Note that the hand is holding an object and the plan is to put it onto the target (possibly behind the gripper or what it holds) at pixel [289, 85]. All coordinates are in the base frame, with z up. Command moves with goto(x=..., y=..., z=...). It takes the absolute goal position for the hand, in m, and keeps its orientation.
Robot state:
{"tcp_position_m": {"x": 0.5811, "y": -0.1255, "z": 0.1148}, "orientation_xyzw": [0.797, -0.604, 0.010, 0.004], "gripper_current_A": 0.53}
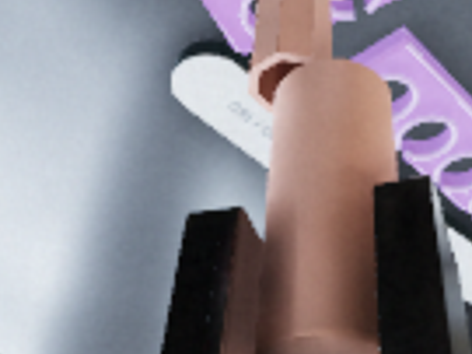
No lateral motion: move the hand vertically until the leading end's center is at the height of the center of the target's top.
goto(x=0.5811, y=-0.1255, z=0.1106)
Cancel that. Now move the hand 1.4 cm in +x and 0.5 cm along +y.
goto(x=0.5951, y=-0.1205, z=0.1148)
